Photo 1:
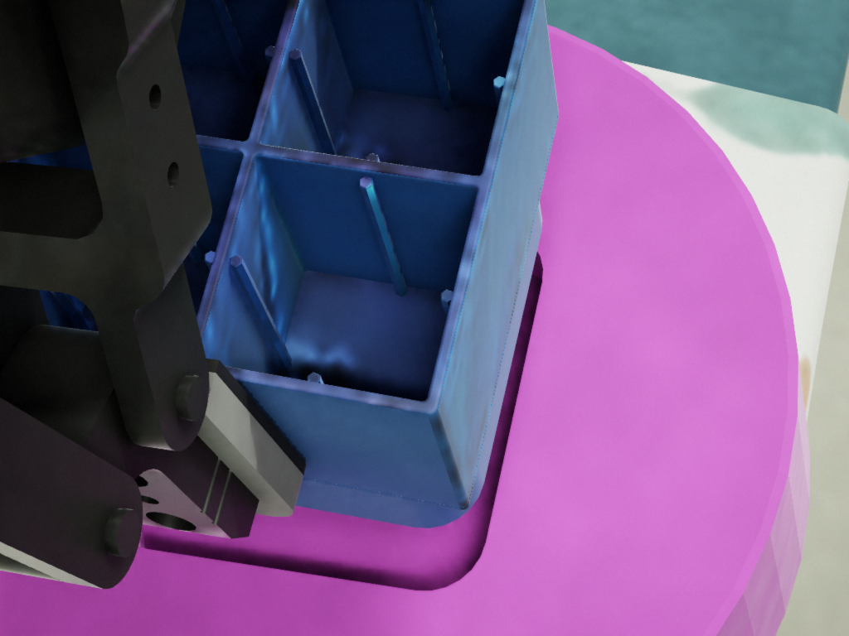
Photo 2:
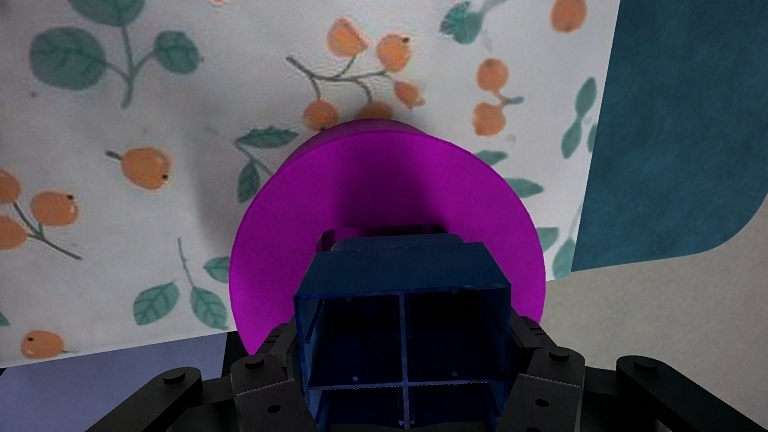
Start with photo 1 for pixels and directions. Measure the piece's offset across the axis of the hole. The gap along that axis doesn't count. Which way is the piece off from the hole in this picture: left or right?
right
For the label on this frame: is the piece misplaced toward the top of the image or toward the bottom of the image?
Top
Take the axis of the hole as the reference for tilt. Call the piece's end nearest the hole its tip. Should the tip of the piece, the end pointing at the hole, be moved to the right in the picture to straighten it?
Yes
